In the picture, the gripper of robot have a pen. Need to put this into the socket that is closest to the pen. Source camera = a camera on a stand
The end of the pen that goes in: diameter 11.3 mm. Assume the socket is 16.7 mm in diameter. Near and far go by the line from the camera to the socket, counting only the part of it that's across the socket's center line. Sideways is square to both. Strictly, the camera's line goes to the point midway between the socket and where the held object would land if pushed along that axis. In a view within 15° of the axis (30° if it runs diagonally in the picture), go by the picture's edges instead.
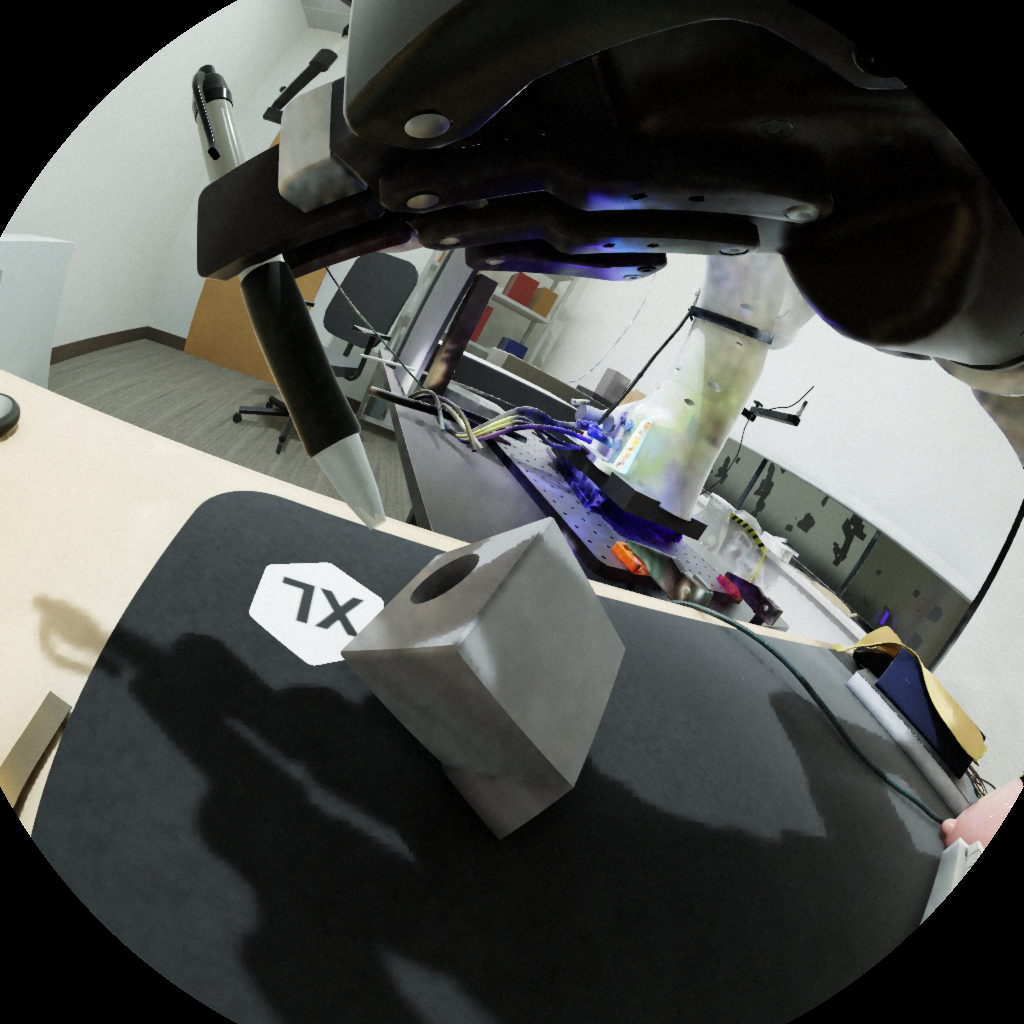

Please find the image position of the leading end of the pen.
[378, 525]
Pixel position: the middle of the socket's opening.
[444, 577]
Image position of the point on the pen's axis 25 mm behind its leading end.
[318, 407]
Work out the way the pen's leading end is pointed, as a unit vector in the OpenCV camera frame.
[0.42, 0.87, 0.26]
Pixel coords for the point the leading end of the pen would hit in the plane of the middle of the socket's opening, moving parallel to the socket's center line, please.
[424, 593]
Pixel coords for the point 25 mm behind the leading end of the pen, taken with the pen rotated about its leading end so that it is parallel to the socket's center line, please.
[310, 413]
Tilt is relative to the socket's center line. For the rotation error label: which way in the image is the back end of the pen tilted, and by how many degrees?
Right, 4°
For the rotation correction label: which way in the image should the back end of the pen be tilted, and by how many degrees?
Left, 4°
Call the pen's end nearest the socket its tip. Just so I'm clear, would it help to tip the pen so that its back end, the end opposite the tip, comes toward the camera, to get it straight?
No
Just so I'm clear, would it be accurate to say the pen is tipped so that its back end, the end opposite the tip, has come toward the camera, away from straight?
Yes
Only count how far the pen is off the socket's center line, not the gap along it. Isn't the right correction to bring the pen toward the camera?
No
